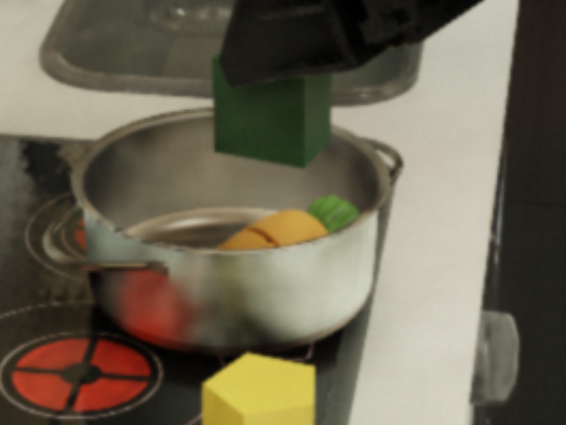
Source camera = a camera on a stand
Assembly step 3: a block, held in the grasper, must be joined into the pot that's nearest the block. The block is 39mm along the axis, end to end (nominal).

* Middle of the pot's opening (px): [231, 175]
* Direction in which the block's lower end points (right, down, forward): [0.01, 0.88, 0.47]
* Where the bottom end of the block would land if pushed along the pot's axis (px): [272, 184]
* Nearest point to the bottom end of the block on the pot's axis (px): [231, 136]
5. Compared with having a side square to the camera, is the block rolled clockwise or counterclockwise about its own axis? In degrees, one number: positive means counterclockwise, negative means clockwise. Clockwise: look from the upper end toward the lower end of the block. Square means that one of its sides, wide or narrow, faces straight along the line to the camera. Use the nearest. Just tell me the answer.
-23
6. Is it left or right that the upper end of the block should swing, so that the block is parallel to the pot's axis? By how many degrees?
Right, 1 degree
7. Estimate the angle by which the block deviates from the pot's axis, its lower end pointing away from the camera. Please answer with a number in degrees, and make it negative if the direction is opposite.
0
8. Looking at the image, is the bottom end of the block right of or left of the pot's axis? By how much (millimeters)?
Right, 15.9 mm
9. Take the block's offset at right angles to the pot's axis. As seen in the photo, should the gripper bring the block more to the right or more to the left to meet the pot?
It should bring it more to the left.
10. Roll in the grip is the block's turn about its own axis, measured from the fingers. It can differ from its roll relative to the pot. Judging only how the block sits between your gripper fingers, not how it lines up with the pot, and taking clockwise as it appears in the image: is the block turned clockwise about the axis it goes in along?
No
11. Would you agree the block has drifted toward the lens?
Yes
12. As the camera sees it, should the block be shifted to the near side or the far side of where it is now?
the far side
